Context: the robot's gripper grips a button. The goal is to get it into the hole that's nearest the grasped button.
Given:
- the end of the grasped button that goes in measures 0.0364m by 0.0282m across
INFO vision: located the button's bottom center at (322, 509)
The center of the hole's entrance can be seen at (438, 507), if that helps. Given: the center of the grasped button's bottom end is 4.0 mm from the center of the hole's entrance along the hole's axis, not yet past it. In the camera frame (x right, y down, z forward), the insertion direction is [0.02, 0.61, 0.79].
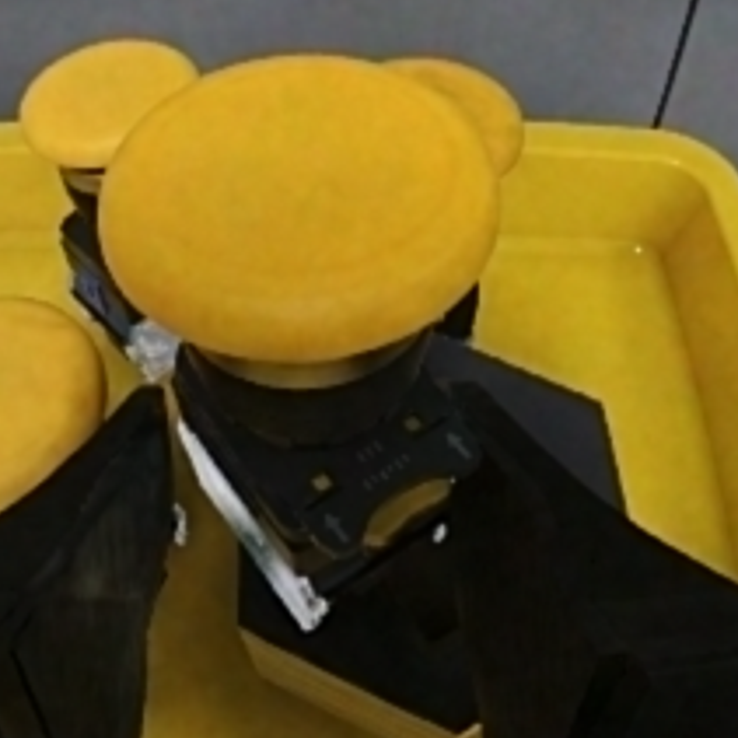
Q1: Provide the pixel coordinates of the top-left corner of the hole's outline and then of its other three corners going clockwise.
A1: (303, 465), (443, 386), (575, 546), (430, 646)

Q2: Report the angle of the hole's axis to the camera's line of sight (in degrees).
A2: 25

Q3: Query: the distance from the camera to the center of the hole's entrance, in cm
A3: 13.9 cm

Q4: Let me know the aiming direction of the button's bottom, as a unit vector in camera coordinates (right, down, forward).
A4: [0.03, 0.62, 0.79]

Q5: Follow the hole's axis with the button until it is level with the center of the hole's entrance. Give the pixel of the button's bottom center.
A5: (322, 518)

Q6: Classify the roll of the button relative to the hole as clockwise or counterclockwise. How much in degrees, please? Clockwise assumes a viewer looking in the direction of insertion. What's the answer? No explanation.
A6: 3° counterclockwise

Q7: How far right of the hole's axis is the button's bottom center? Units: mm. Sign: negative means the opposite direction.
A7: -19.2

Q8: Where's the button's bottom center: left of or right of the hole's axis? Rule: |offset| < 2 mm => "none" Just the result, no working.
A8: left

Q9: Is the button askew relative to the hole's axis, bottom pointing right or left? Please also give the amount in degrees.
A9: 1° right

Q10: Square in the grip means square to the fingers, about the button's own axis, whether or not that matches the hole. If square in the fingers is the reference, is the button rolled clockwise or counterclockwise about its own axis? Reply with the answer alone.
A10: counterclockwise

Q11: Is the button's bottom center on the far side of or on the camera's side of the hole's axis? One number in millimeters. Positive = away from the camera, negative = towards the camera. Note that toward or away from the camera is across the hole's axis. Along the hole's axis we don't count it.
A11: -4.5

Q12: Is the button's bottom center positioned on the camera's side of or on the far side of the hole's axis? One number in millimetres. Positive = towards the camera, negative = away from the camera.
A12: 4.5
